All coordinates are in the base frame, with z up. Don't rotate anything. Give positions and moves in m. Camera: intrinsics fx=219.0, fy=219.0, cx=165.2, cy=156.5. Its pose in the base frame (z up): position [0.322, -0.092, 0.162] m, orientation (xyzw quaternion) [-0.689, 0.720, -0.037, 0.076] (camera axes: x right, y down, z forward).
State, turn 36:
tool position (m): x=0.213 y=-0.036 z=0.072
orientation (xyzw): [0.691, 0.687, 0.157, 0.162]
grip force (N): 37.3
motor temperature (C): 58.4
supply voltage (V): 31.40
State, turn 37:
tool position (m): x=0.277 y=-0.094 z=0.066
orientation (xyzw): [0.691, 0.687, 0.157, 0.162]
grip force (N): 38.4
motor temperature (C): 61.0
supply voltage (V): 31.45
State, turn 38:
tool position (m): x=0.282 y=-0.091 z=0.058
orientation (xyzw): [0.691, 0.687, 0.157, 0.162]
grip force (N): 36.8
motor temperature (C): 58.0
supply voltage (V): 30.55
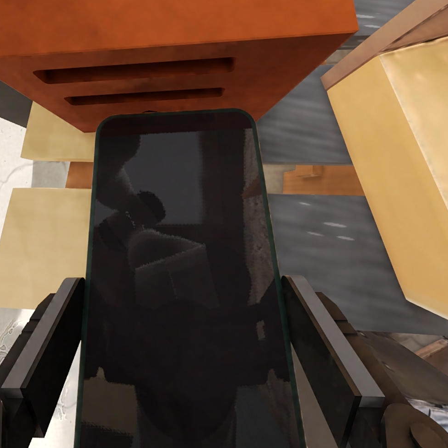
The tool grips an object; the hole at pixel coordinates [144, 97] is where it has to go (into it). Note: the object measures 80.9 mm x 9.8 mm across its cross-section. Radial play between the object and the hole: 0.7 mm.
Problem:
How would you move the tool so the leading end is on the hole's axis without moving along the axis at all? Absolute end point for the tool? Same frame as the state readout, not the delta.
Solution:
x=0.282 y=-0.076 z=0.062

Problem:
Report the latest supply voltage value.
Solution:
30.55 V

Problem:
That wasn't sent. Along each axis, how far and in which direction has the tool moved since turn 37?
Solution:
x=0.005 y=0.003 z=-0.008
